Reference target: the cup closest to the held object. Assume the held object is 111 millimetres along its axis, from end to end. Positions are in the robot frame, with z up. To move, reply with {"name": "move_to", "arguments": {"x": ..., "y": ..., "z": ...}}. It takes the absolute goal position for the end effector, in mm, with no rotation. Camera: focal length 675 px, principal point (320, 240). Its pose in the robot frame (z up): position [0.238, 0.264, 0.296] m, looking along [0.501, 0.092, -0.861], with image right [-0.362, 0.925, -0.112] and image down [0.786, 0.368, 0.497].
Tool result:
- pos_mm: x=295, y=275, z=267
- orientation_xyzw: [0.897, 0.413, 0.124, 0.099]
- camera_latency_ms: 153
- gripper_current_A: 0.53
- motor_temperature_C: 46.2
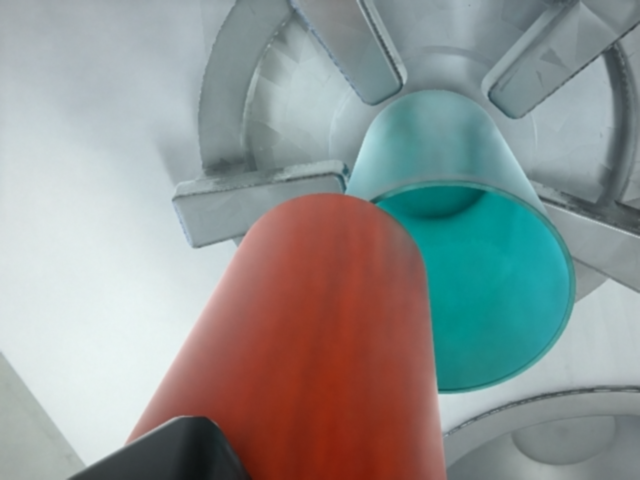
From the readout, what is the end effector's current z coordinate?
267 mm
